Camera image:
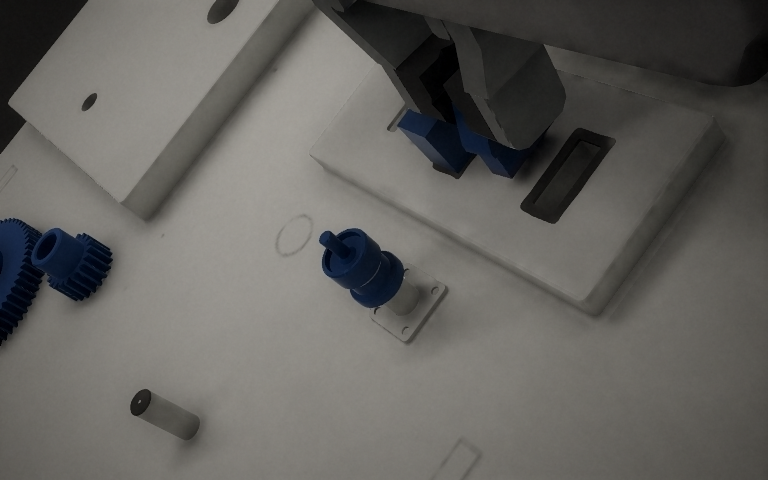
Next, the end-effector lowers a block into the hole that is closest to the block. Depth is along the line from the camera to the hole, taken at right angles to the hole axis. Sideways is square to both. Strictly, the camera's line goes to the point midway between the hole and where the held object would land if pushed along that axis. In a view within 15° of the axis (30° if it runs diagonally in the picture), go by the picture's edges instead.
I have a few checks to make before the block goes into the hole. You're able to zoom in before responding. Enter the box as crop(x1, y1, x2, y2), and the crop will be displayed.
crop(450, 50, 650, 250)
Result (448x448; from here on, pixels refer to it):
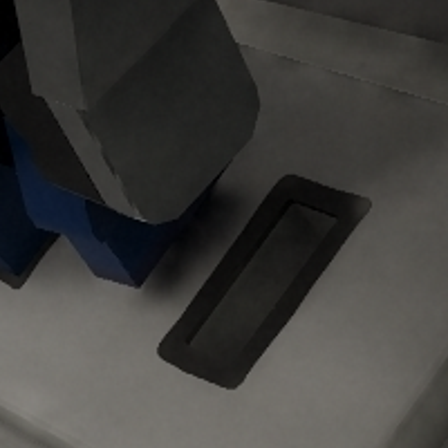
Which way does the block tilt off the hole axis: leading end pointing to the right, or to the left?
Left
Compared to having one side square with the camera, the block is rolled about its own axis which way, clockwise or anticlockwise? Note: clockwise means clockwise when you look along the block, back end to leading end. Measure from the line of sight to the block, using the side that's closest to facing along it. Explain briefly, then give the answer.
Across its leading end, its midline runs from [116, 282] to [211, 152]
Square to the camera, that would run from [92, 265] to [236, 167]
So it's rolled about 30° anticlockwise
Final answer: Anticlockwise
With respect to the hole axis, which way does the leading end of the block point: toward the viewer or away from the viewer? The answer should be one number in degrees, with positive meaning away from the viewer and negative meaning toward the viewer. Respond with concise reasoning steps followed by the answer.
If it were straight, the block would be seen about 47° from end-on
It's seen about 49° from end-on
Its back end leans 49 - 47 = 2° away from the viewer, so its leading end points toward the viewer
Final answer: -2
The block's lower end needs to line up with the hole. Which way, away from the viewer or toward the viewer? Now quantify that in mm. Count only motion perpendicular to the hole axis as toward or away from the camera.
Toward, 13.1 mm
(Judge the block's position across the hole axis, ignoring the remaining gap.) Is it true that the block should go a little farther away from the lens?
No
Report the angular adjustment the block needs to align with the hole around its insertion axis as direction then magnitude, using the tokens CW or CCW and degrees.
CW 6
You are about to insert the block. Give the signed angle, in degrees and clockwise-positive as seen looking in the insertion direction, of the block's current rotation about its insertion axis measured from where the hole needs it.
-6°
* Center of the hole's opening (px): [260, 280]
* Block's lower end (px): [164, 216]
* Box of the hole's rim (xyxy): [181, 196, 341, 366]
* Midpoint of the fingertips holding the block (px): [92, 146]
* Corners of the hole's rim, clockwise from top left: [288, 196], [341, 215], [231, 366], [181, 343]
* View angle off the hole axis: 44°
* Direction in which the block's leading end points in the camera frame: [0.52, 0.57, 0.64]
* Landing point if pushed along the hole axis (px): [180, 235]
